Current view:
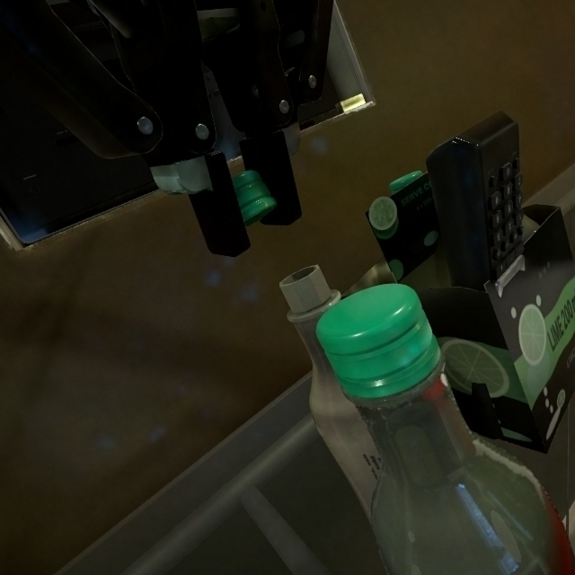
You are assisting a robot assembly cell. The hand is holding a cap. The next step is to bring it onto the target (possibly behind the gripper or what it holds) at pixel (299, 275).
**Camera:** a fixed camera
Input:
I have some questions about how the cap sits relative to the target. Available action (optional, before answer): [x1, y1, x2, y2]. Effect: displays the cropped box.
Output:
[190, 170, 380, 360]
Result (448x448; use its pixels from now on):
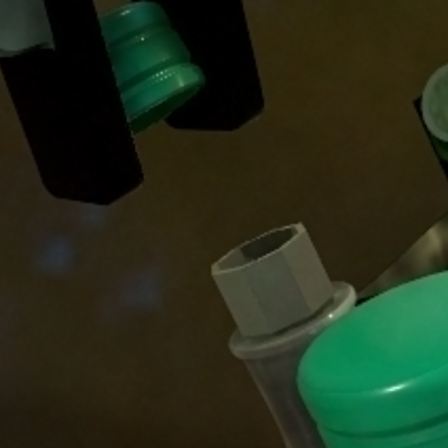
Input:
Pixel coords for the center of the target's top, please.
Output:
[257, 248]
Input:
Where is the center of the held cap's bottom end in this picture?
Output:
[146, 120]
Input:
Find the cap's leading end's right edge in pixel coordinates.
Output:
[207, 82]
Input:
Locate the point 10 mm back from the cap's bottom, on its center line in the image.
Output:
[116, 71]
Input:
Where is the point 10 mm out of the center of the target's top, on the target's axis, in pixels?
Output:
[234, 200]
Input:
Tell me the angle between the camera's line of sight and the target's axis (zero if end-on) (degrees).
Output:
78
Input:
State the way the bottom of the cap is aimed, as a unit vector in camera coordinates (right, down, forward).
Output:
[0.52, 0.85, 0.09]
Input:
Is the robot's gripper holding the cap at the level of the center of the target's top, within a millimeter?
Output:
no
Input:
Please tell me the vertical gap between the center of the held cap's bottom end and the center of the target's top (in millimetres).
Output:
30.1
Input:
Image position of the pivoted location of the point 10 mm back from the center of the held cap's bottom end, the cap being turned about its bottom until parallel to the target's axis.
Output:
[120, 68]
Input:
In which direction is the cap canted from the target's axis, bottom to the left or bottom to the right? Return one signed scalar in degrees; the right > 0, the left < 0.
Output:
5
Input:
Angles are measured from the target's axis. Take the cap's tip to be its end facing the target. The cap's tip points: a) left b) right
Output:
b
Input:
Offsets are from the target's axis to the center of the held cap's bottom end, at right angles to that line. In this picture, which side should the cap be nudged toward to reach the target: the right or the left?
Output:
It should be nudged toward the right.
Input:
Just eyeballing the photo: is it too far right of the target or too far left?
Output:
It's too far left.
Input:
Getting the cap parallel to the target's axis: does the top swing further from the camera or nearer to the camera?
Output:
nearer
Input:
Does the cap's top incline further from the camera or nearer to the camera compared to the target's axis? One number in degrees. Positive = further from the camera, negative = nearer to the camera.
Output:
8
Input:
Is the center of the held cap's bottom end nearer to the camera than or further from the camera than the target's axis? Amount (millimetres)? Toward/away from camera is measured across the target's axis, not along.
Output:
1.7 mm nearer
